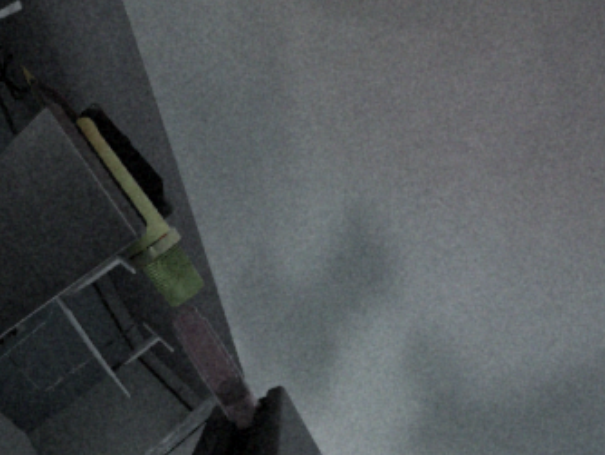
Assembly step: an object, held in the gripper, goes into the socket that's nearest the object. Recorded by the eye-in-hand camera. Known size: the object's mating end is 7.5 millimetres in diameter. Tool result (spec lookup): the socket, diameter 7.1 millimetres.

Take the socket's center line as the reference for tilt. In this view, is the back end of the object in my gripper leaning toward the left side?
Yes
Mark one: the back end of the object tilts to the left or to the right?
left
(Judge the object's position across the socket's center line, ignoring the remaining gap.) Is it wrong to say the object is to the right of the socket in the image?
Yes
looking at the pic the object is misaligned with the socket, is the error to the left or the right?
to the left
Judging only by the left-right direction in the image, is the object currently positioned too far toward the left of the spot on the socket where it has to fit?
Yes
